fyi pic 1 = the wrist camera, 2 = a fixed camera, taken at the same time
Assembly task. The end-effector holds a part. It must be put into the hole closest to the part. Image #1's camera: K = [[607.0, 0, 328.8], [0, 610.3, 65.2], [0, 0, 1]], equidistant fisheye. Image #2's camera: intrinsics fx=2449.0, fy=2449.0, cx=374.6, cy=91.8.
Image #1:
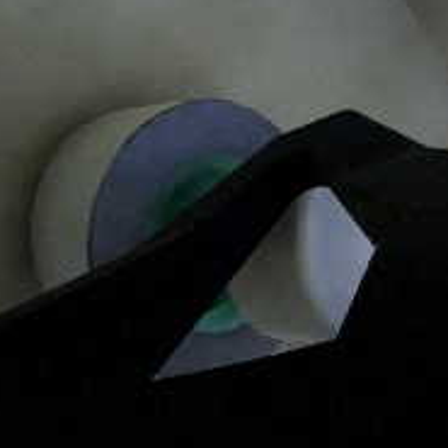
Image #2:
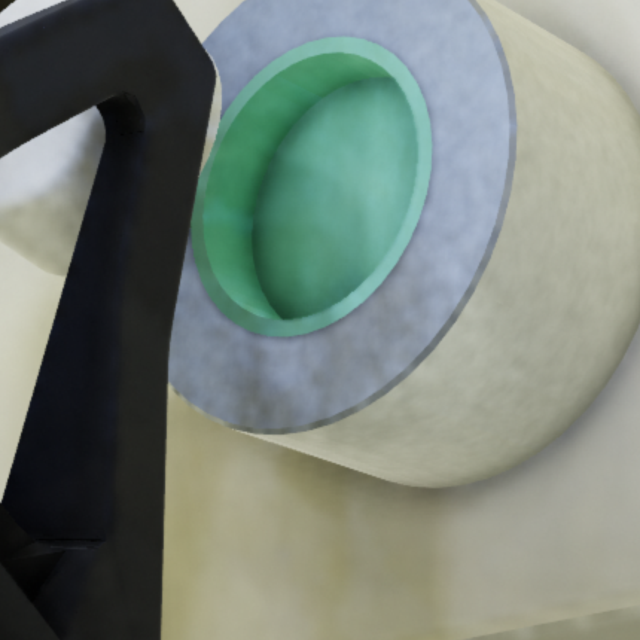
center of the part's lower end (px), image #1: x=284, y=247
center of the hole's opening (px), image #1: x=221, y=244
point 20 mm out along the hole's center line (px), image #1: x=289, y=254
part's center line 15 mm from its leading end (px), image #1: x=361, y=241
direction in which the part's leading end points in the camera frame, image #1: [-0.82, 0.23, 0.52]
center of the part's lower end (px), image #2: x=117, y=153
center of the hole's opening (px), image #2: x=307, y=184
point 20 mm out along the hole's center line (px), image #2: x=192, y=132
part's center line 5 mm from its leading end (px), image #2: x=86, y=132
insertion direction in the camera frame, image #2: [0.62, 0.32, 0.72]
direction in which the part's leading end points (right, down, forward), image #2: [0.60, 0.49, 0.63]
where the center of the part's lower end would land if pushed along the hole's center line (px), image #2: x=266, y=218
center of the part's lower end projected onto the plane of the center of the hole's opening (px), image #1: x=195, y=235
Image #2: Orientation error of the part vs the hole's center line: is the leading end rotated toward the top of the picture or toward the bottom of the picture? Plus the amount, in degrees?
down, 9.8 degrees
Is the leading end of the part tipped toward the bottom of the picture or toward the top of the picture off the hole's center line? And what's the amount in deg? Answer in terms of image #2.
down, 9.8 degrees
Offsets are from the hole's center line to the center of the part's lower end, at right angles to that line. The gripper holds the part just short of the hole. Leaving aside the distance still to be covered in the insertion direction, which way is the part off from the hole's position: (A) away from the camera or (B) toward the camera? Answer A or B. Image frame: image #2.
A
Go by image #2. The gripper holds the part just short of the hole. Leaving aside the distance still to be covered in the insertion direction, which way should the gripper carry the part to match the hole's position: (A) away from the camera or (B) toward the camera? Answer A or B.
B
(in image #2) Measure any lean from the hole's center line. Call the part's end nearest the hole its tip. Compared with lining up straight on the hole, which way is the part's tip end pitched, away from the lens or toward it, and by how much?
Toward the lens, 5.3°
